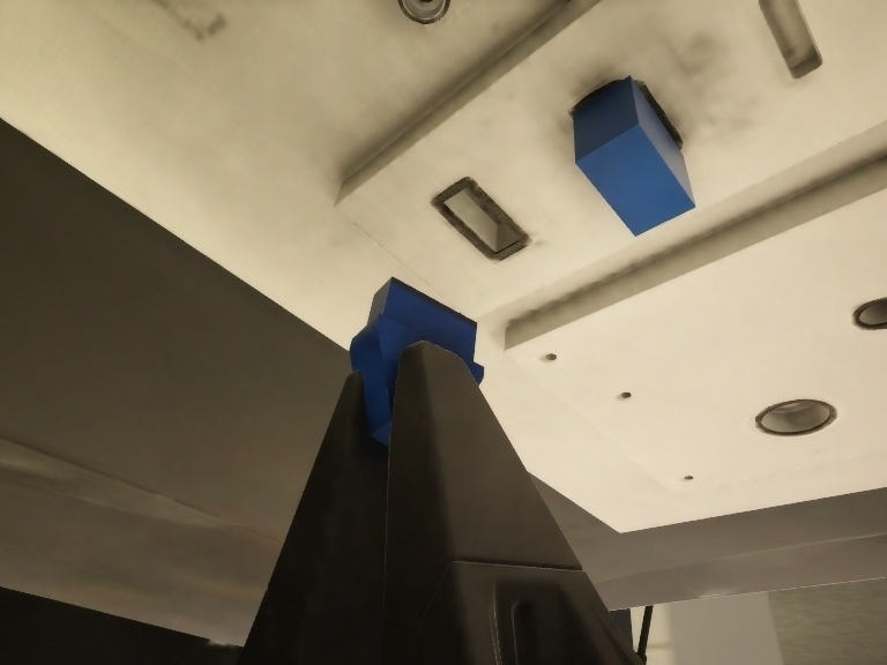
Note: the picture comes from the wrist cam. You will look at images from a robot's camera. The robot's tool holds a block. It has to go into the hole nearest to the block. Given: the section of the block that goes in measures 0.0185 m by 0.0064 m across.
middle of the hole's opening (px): [482, 222]
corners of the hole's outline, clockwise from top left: [441, 203], [467, 186], [520, 241], [495, 255]
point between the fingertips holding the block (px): [405, 365]
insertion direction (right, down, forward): [0.11, -0.77, 0.62]
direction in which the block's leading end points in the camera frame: [0.11, -0.79, 0.61]
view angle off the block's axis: 51°
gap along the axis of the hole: 35.1 mm
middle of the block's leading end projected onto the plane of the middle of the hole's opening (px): [447, 188]
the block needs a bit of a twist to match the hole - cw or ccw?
cw
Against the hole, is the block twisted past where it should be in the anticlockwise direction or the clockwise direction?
anticlockwise
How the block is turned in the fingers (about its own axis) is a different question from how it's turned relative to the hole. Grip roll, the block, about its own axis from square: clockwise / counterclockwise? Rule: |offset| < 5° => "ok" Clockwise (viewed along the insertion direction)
counterclockwise
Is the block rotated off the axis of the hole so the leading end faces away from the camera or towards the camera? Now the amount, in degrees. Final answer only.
towards, 1°
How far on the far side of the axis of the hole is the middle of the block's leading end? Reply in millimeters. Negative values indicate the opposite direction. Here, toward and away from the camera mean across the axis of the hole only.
-8.2
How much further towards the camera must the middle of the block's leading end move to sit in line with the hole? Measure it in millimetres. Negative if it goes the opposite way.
-8.2
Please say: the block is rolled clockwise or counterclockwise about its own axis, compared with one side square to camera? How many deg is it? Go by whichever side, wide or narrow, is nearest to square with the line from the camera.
clockwise, 28°
